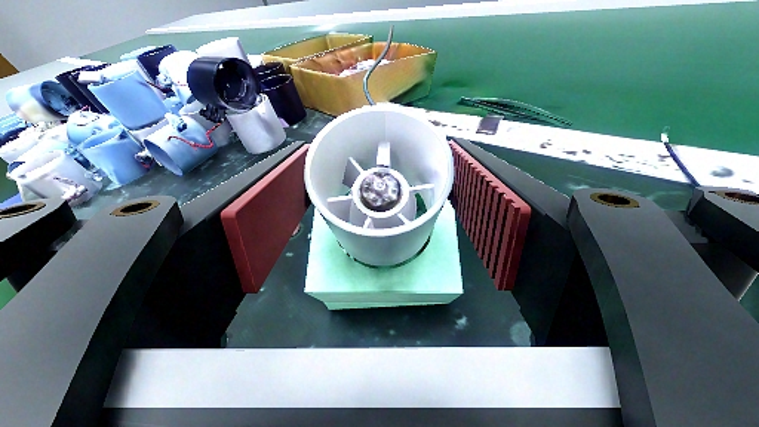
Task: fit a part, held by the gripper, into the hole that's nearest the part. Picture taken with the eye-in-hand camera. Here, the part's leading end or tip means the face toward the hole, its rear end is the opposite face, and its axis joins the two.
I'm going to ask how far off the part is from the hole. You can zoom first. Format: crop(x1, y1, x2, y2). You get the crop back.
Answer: crop(290, 130, 500, 340)
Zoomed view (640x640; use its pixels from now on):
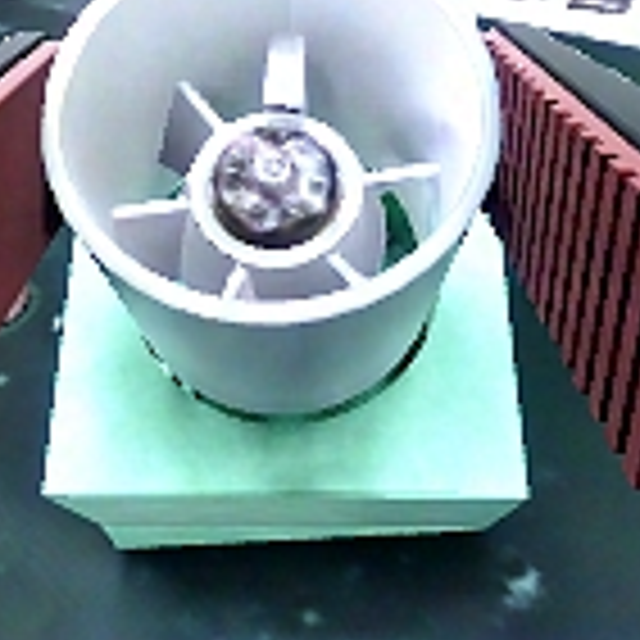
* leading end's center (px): (280, 263)
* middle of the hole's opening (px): (284, 272)
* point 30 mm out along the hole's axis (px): (276, 195)
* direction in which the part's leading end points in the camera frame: [0.03, 0.37, 0.93]
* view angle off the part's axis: 21°
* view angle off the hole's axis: 24°
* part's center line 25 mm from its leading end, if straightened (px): (272, 198)
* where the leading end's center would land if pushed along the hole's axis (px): (281, 271)
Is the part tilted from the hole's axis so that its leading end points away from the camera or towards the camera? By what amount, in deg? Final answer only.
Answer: 3° away
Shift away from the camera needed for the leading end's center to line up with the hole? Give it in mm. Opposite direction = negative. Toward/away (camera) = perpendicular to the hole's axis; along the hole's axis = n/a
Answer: -0.4
